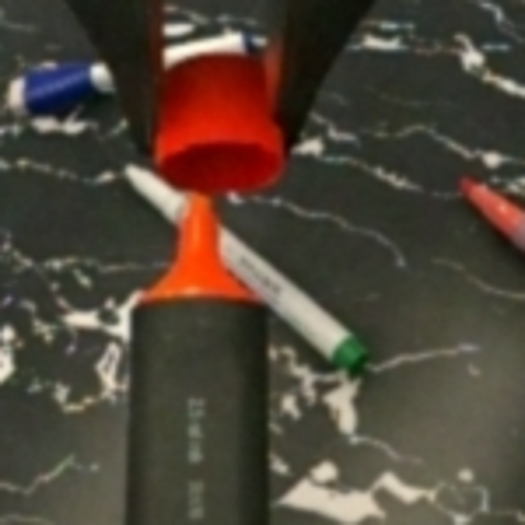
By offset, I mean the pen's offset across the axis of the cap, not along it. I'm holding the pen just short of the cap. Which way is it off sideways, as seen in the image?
Left.
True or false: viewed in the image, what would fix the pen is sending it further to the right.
True
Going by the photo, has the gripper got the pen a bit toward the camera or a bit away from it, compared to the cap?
A bit away from the camera, 1.8 mm.
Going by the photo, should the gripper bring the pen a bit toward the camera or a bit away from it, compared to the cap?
A bit toward the camera, 1.8 mm.
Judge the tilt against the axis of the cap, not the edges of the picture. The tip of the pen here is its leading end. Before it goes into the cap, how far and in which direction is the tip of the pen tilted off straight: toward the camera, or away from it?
10° toward the camera
